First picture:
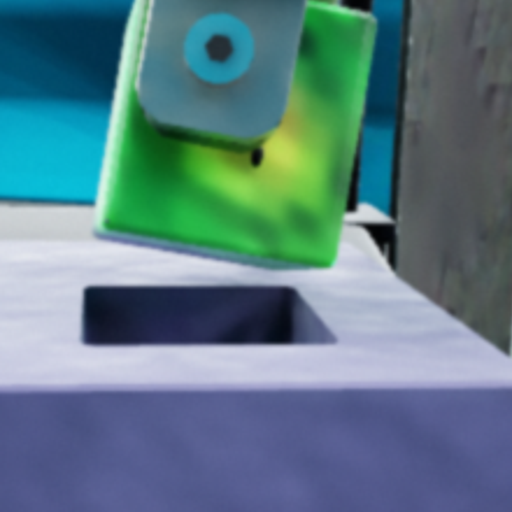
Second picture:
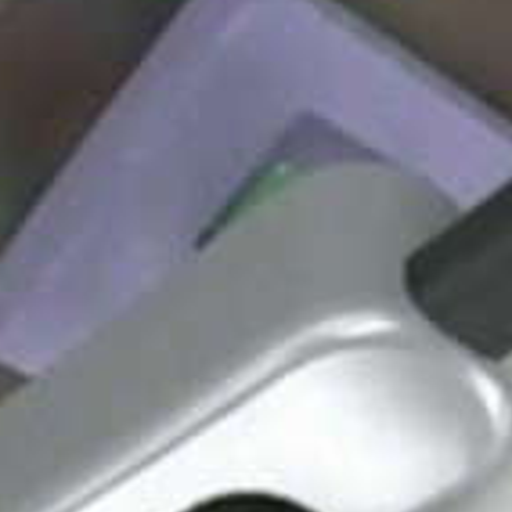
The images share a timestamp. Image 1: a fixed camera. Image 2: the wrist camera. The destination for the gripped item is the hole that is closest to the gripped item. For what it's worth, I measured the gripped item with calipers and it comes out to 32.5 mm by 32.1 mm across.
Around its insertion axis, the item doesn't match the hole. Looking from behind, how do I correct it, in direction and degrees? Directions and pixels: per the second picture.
Clockwise by 2.0°
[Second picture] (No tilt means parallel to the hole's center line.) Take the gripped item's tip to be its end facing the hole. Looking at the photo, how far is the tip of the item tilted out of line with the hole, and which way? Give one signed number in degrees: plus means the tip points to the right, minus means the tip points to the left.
16.2°
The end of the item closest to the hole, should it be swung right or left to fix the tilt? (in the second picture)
It should be swung left.
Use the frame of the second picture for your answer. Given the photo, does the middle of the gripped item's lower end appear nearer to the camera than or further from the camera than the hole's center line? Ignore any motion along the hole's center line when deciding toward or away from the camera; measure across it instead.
Further
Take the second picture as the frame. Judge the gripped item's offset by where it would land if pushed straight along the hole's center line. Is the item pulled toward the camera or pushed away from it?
pushed
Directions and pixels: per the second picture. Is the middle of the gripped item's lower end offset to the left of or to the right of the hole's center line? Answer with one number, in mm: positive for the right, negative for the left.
-6.2
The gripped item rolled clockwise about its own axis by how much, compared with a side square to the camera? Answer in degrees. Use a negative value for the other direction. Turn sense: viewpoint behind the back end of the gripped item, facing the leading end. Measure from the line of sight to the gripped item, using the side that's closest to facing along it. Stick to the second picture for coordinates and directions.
35.6
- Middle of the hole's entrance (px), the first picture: [199, 312]
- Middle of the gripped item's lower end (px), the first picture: [202, 253]
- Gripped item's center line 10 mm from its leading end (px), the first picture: [213, 186]
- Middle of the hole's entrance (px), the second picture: [316, 218]
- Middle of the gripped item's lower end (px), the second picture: [301, 264]
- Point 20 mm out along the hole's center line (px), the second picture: [349, 279]
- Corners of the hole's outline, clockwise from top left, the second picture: [301, 104], [438, 188], [330, 318], [189, 247]
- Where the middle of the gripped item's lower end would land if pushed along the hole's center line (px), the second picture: [291, 243]
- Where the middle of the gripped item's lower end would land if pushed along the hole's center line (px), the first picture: [200, 300]
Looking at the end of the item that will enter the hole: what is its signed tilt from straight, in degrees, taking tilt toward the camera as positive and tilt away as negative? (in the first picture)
14.2°
